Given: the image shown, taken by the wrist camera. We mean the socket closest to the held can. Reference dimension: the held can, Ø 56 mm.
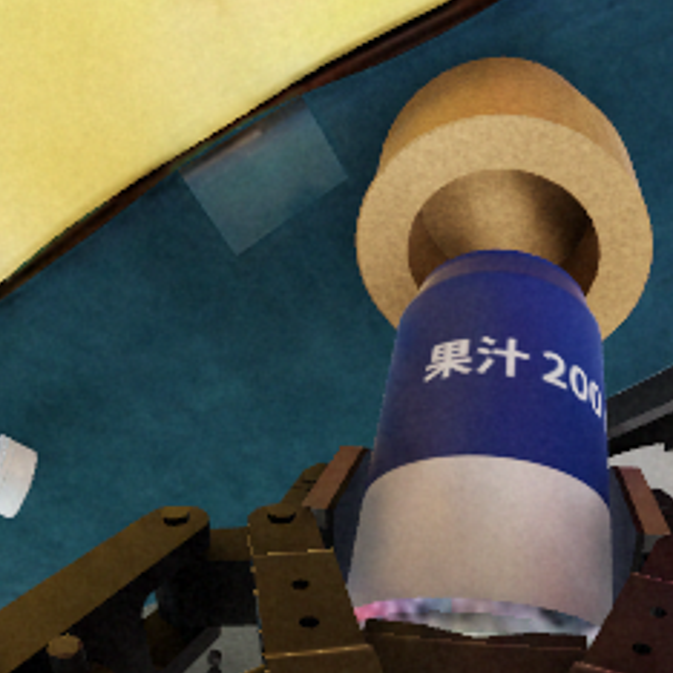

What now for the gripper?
Swing the held can's tail end 9° closer to the camera, pivoting on its leading end. Move the held can 11 mm closer to the camera. Then slide it straight in.
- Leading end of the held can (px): [501, 315]
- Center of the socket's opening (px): [503, 257]
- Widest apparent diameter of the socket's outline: 193 px
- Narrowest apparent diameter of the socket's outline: 165 px
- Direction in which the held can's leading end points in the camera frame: [0.08, -0.75, 0.66]
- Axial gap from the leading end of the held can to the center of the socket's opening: 14 mm
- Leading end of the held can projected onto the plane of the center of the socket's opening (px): [502, 288]
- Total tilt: 9°
